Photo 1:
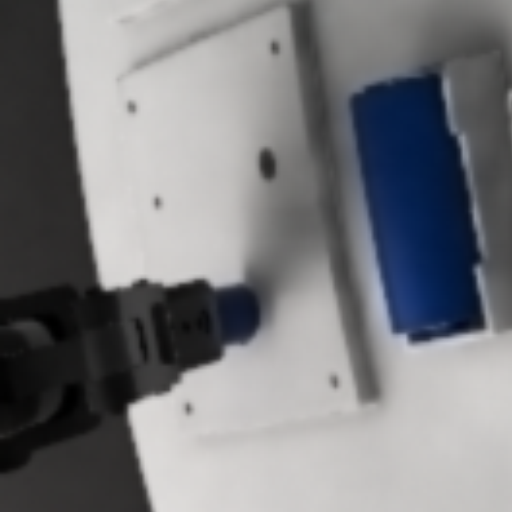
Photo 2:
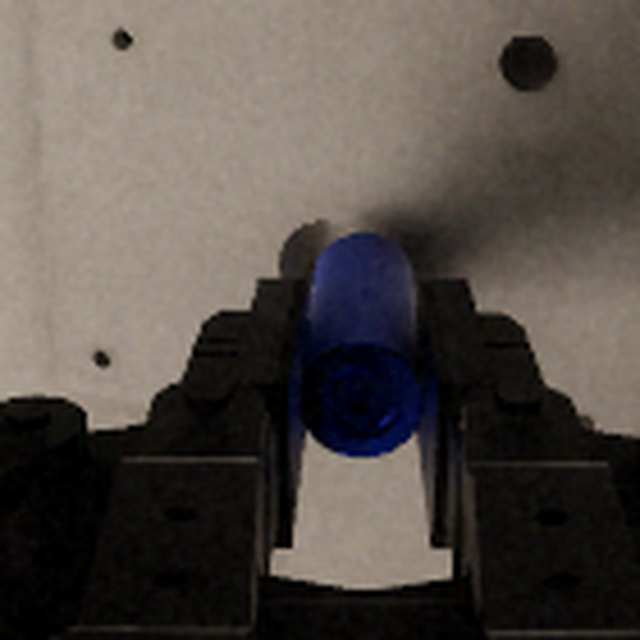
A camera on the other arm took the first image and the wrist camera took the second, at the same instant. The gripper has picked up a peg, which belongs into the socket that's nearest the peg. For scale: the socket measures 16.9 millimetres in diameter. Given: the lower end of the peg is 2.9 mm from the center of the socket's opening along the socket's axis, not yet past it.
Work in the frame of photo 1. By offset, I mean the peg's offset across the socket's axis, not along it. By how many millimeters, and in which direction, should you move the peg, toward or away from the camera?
7 mm away from the camera
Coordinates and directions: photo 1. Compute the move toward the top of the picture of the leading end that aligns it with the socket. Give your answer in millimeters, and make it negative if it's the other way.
0
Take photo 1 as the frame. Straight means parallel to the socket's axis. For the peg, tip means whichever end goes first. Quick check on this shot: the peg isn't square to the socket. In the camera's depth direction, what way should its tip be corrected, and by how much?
Toward the camera, 15°
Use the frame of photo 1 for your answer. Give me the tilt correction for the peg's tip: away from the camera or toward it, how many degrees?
Toward the camera, 15°
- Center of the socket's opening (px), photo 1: [238, 314]
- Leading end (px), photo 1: [242, 312]
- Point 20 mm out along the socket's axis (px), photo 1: [187, 329]
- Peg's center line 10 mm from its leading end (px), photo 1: [221, 317]
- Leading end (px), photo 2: [363, 278]
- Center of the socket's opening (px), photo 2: [327, 270]
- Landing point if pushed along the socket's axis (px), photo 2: [368, 272]
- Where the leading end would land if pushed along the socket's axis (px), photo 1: [249, 310]
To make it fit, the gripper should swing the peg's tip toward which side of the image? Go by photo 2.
Right
